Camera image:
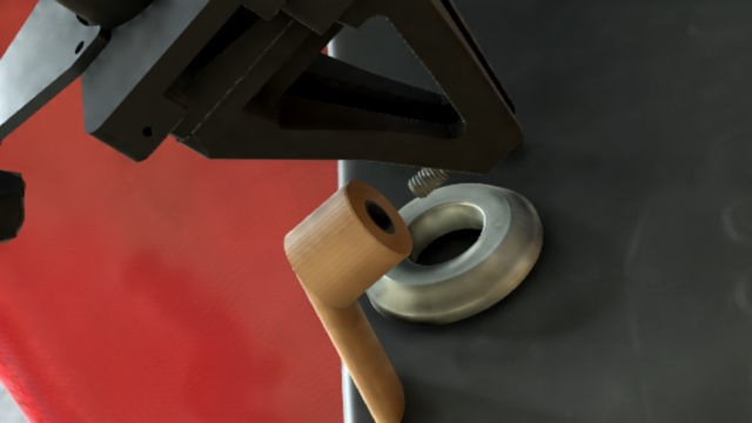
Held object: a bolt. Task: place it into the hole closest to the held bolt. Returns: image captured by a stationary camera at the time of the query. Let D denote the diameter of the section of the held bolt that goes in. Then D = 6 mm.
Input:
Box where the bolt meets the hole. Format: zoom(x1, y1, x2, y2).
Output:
zoom(330, 140, 450, 260)
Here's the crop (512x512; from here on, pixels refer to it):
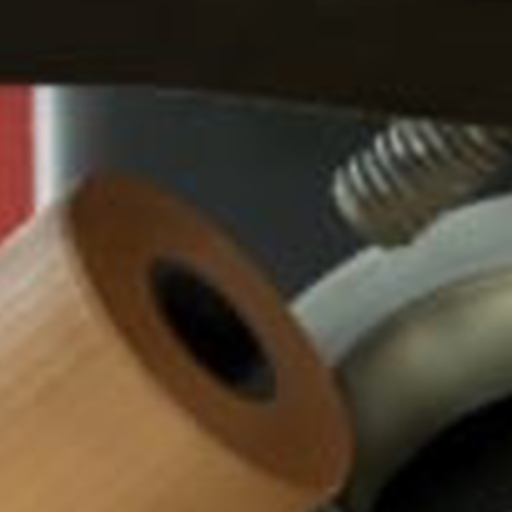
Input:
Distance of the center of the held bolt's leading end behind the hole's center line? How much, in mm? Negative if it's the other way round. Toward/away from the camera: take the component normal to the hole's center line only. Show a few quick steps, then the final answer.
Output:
Leading end at (362, 217), hole at (212, 330)
Gap along the axis ≈ 8.3 mm
Pushed straight in, it lands at (258, 305)
Its miss has a component of 51.3 px away from the viewer
Scale that way ≈ 6.67 px/mm
Offset = 51.3 / 6.67 = 7.7 mm
Answer: 7.7
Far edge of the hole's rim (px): (234, 311)
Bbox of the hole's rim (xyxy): [157, 269, 266, 391]
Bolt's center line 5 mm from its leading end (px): (426, 162)
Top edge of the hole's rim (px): (162, 272)
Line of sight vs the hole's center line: 68°
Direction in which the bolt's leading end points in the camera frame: [-0.72, 0.62, 0.30]
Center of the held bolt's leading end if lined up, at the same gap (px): (317, 241)
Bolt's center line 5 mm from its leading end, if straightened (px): (425, 163)
